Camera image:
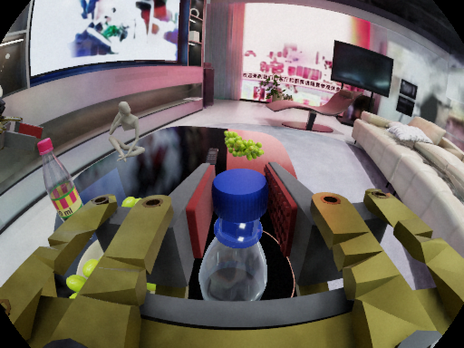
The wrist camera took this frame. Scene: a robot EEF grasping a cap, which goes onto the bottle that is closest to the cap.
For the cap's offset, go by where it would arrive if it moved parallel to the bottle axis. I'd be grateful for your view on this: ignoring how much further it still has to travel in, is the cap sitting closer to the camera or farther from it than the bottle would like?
closer

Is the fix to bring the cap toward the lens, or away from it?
Away from the lens, 3 mm.

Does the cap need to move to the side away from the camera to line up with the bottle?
Yes

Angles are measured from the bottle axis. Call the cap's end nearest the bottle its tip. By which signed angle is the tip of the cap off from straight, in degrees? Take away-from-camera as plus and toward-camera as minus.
-3°

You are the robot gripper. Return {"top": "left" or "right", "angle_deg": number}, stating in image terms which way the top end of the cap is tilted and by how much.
{"top": "left", "angle_deg": 5}

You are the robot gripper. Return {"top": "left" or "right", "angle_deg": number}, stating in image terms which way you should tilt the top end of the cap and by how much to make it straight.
{"top": "right", "angle_deg": 5}

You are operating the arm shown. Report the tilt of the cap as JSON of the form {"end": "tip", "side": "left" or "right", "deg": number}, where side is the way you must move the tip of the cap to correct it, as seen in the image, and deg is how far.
{"end": "tip", "side": "left", "deg": 5}
